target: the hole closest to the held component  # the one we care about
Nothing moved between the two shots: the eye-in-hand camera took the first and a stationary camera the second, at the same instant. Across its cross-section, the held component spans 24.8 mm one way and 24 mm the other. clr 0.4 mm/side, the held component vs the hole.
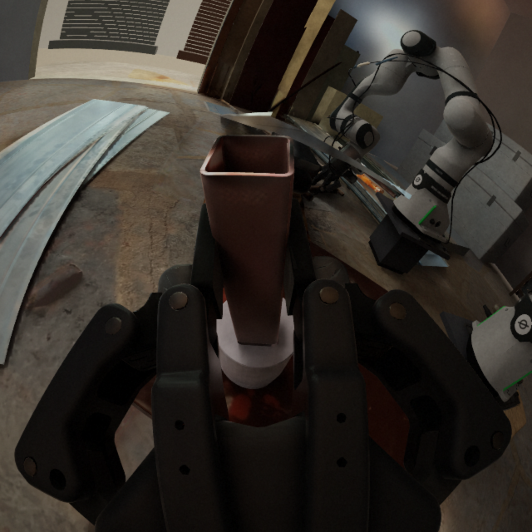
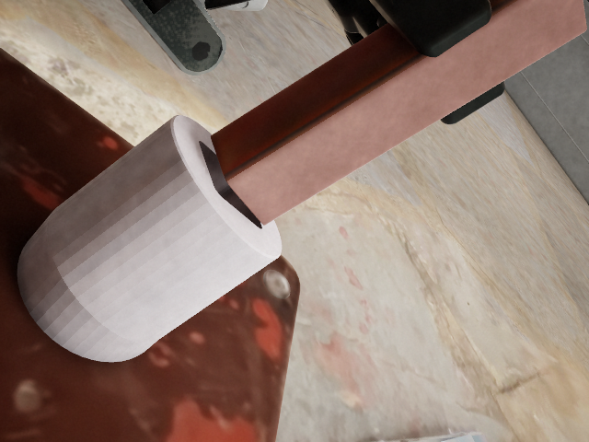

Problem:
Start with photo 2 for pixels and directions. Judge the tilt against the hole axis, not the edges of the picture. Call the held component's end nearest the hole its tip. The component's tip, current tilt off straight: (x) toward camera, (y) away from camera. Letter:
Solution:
x
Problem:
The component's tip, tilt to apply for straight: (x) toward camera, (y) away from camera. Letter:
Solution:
y
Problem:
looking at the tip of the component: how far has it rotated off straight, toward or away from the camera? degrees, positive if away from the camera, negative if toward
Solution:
-4.0°
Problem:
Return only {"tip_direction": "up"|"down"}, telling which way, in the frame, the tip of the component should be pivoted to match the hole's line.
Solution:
{"tip_direction": "down"}
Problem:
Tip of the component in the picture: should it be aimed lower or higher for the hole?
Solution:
lower
